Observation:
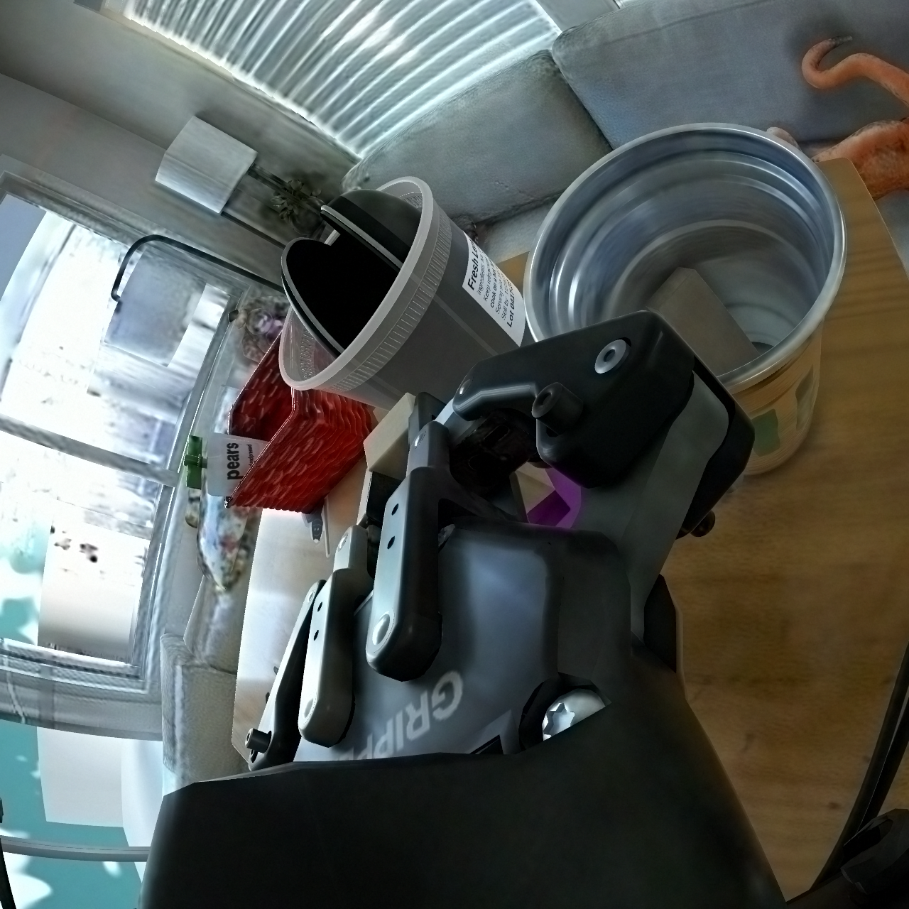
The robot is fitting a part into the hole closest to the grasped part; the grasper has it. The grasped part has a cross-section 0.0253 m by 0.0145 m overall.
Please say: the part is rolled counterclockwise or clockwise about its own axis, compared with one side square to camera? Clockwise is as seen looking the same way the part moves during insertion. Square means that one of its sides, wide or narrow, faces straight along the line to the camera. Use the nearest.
clockwise

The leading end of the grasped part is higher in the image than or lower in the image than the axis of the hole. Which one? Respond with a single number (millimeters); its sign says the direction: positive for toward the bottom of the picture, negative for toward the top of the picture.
-7

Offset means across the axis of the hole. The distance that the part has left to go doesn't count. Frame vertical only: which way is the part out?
Toward the top

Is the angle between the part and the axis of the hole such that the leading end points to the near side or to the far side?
near side

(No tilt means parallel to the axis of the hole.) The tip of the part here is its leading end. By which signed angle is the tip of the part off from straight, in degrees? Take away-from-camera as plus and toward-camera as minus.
-4°

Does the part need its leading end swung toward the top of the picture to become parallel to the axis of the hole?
yes

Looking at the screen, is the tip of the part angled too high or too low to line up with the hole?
Too low

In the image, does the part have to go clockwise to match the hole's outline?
No.

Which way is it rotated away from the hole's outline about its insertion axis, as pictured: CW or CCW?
CW

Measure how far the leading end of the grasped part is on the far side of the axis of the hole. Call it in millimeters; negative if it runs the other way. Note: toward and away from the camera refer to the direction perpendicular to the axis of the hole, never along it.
-7

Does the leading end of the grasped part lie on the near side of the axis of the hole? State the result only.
yes

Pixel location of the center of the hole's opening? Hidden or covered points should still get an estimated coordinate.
(542, 517)

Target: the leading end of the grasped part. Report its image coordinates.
(527, 495)

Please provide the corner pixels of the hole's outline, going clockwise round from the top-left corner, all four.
(552, 486), (571, 509), (533, 549), (516, 525)

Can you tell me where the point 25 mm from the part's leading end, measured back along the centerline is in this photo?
(490, 478)

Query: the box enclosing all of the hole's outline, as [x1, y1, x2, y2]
[516, 486, 571, 549]

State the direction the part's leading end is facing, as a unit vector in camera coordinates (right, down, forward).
[0.71, 0.33, 0.63]

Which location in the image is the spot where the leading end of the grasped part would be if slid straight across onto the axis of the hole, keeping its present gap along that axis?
(509, 506)

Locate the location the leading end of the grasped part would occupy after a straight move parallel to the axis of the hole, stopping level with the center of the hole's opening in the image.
(559, 508)
